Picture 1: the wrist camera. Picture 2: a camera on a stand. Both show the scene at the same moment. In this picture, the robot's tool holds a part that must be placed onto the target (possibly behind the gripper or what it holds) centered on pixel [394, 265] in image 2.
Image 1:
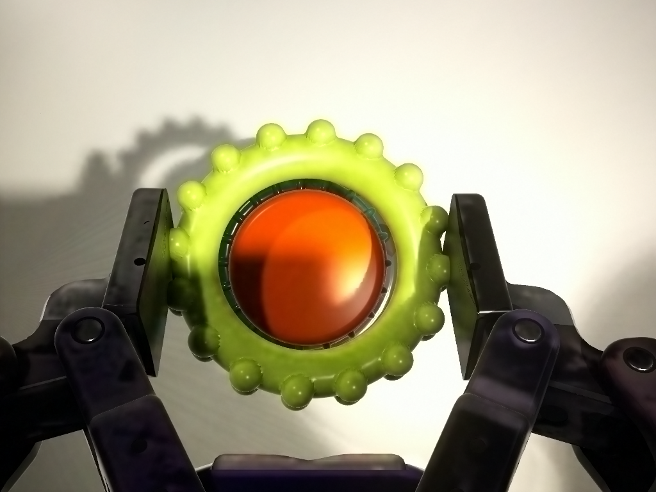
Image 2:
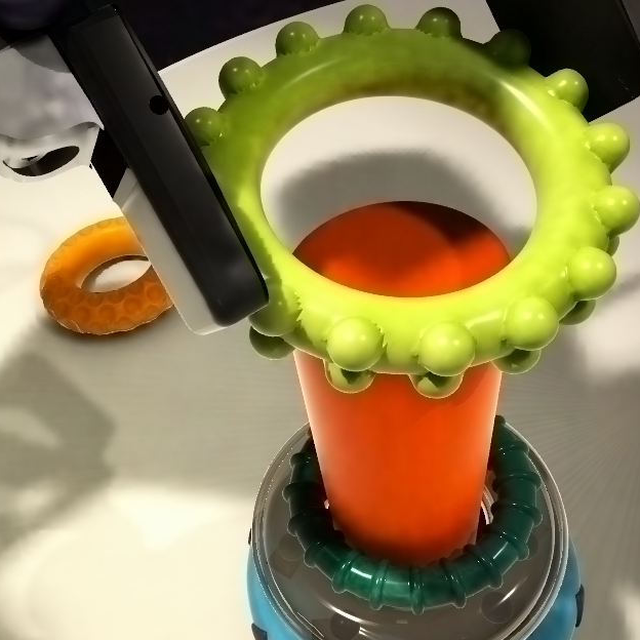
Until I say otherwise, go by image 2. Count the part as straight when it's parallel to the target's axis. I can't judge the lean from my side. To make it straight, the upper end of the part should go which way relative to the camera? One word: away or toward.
away
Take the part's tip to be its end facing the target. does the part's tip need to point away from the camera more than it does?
no
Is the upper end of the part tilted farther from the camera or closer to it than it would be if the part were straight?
closer
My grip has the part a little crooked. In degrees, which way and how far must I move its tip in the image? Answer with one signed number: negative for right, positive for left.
-8°
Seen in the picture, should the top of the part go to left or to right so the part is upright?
left
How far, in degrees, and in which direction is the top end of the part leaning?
8° to the right
